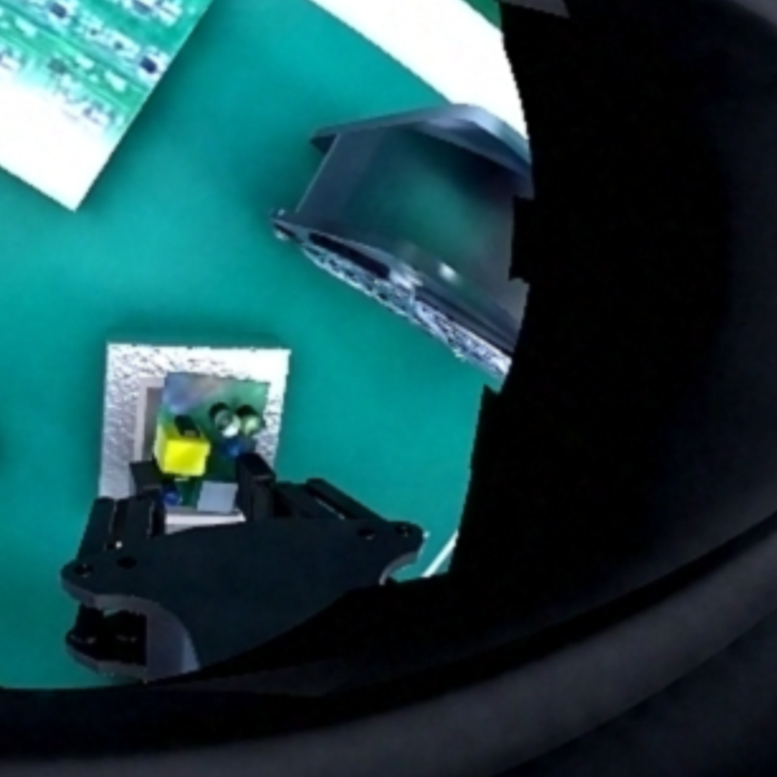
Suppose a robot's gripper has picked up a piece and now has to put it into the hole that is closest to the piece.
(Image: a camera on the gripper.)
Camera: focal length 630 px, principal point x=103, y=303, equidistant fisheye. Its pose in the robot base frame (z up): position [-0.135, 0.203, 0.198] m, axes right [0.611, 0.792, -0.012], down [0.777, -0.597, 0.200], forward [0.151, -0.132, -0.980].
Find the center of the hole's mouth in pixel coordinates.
x=196, y=455

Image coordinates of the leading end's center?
x=205, y=443

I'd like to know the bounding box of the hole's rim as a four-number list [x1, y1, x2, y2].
[137, 387, 256, 515]

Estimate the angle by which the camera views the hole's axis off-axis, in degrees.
26

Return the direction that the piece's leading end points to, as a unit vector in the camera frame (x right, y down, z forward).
[-0.08, -0.16, 0.98]

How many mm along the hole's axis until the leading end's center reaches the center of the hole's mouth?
14.3 mm

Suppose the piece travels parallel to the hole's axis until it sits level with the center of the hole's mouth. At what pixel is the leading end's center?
x=200, y=427

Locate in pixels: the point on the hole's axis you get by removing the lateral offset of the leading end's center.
x=201, y=472

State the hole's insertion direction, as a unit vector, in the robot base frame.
[0.00, 0.00, -1.00]

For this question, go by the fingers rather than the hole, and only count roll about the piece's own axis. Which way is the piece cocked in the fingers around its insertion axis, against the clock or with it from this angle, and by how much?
With the clock, 10°

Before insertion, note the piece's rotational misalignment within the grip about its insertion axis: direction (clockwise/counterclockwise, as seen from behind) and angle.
Clockwise, 10°

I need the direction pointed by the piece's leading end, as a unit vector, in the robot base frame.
[-0.02, -0.09, -1.00]

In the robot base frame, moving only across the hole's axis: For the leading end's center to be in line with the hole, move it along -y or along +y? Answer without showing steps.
-y

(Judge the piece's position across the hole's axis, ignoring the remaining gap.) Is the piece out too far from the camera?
No

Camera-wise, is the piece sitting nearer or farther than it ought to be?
nearer

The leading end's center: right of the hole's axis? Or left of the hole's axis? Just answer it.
Right

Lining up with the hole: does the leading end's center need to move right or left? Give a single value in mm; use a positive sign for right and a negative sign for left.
-4.5

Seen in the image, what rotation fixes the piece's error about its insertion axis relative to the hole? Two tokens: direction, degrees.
anticlockwise 6

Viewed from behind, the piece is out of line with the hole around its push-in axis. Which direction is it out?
Clockwise

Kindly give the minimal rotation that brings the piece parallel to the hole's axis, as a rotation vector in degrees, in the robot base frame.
[5, -1, 0]

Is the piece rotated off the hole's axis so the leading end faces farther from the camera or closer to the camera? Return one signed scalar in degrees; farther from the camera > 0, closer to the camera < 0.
0

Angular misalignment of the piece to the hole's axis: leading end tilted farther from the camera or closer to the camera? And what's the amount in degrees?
0°

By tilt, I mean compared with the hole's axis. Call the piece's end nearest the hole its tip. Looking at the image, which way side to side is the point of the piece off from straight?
Left
